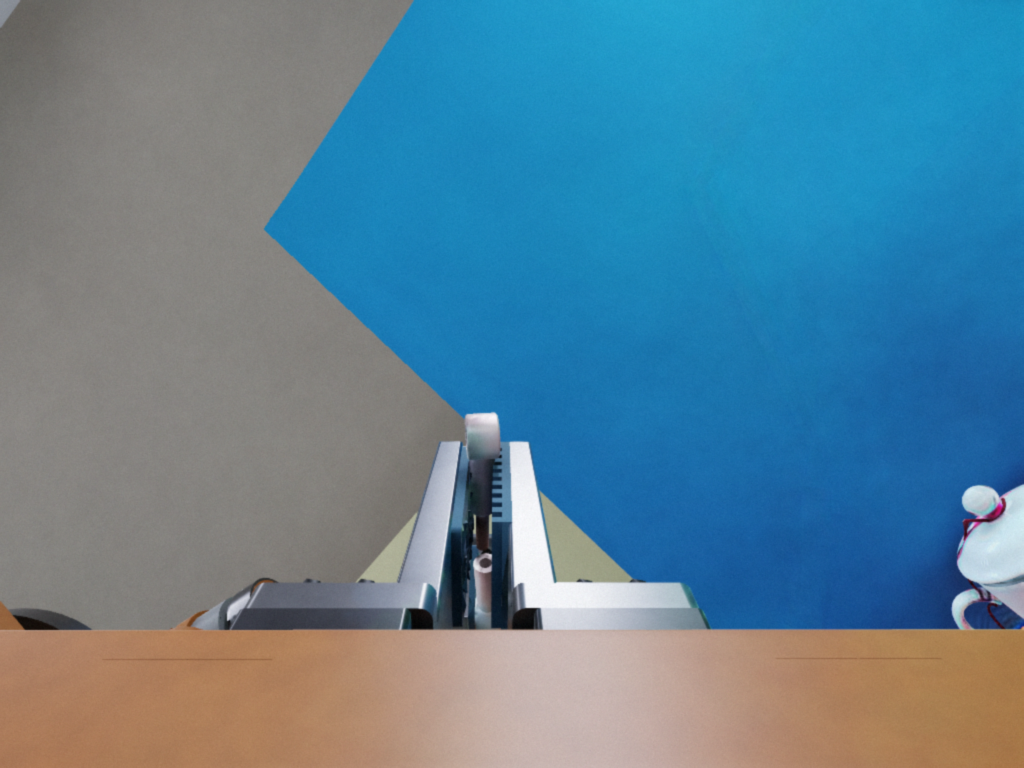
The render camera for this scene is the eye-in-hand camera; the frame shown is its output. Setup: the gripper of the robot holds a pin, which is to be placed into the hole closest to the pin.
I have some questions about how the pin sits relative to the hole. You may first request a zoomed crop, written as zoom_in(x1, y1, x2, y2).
zoom_in(420, 470, 570, 620)
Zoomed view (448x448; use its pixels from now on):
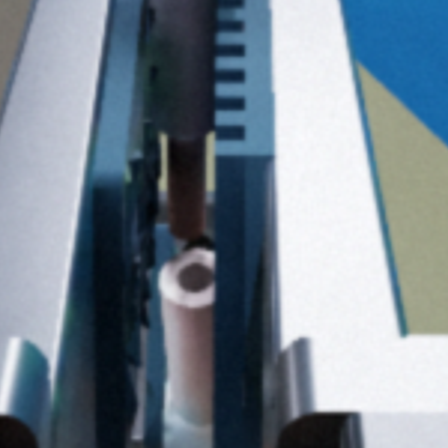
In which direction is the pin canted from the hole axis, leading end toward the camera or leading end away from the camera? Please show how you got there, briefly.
Leading end at (186, 228)
20 mm back along its center line: (186, 65)
If it were straight, that would be at (187, 71)
The difference has a component of 6.1 px away from the camera
At about 9.37 px/mm, that's 6.1 / 9.37 = 0.7 mm
Its back end leans asin(0.7 / 20) = 2° that way, so its leading end points toward the camera
Answer: Toward
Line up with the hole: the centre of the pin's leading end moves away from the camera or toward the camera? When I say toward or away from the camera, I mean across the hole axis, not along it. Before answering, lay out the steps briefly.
Leading end at (186, 228), hole at (195, 278)
Gap along the axis ≈ 9.4 mm
Pushed straight in, it lands at (186, 294)
Its miss has a component of 15.7 px toward the camera
Scale that way ≈ 9.33 px/mm
Offset = 15.7 / 9.33 = 1.7 mm
Answer: Away
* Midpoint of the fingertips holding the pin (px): (192, 47)
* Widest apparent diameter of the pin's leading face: 38 px
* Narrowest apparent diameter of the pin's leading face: 29 px
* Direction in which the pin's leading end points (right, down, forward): [-0.02, 0.80, 0.60]
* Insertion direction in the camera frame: [-0.03, 0.78, 0.63]
